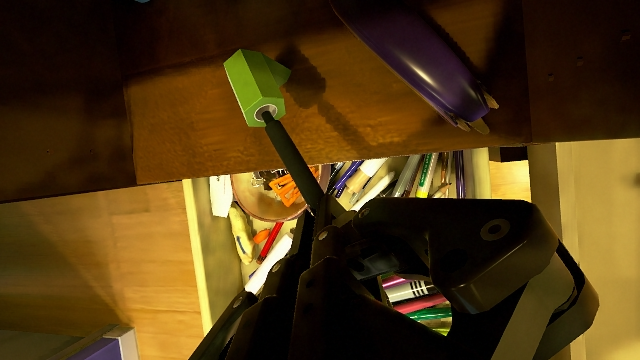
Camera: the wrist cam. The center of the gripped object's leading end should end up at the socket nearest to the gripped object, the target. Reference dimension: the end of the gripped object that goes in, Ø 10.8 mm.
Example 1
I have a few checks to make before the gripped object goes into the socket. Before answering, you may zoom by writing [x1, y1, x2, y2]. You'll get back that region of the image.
[230, 80, 330, 180]
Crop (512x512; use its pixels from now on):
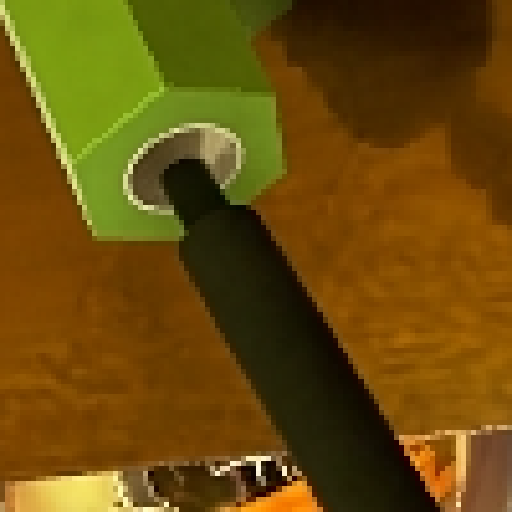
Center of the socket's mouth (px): (183, 169)
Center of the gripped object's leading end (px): (182, 174)
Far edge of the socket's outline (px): (198, 201)
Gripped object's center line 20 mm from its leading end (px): (257, 301)
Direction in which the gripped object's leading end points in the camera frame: [-0.48, -0.78, 0.39]
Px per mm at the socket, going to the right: 8.7

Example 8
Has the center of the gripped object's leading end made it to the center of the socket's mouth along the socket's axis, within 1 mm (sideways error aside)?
Yes
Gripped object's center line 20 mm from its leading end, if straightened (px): (243, 308)
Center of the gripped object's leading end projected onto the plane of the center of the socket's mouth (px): (180, 170)

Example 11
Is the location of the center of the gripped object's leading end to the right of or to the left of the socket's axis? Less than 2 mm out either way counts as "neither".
neither

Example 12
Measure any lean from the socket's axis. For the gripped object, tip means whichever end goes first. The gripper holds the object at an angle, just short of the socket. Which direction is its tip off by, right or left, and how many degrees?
Left, 5 degrees

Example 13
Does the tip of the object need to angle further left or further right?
Further right
